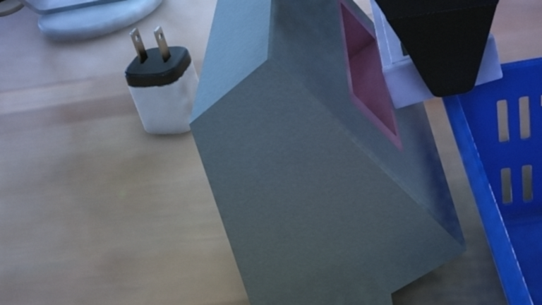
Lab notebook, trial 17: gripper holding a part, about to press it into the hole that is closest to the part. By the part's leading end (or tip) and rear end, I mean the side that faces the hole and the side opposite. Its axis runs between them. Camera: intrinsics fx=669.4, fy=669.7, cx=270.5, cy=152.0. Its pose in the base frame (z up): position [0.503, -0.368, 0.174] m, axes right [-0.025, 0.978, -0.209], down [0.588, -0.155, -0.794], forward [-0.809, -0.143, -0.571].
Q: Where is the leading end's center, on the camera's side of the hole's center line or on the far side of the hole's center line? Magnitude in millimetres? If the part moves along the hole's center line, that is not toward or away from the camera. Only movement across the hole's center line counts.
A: 14.6 mm to the far side
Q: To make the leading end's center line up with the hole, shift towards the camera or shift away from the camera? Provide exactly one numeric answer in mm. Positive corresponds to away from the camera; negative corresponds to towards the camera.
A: -14.6
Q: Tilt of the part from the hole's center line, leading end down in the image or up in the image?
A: up
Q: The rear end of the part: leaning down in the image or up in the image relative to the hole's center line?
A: down
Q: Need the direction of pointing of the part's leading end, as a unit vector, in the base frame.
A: [-0.02, -0.99, -0.16]
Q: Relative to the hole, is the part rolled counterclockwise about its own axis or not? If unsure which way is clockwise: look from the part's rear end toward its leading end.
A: yes
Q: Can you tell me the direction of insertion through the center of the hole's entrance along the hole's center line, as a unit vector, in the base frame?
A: [0.00, -0.86, -0.52]
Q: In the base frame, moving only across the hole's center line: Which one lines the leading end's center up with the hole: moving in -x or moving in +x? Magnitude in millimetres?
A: 14.0 mm +x
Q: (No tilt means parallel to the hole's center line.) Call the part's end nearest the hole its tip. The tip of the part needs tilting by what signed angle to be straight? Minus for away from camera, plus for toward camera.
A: -9°
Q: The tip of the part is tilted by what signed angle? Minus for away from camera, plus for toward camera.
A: +9°
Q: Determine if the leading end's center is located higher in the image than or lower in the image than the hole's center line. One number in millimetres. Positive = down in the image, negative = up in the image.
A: -1.9
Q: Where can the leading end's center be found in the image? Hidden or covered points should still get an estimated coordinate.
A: (379,44)
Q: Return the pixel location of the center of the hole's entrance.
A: (365,62)
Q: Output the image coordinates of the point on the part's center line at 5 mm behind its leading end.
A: (394,39)
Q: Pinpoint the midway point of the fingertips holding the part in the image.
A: (431,40)
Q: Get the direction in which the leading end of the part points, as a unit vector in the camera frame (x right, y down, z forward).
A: [-0.93, 0.27, 0.25]
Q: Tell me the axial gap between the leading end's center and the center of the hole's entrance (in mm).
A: 4.0
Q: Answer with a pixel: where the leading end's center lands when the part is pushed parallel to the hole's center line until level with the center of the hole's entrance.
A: (370,51)
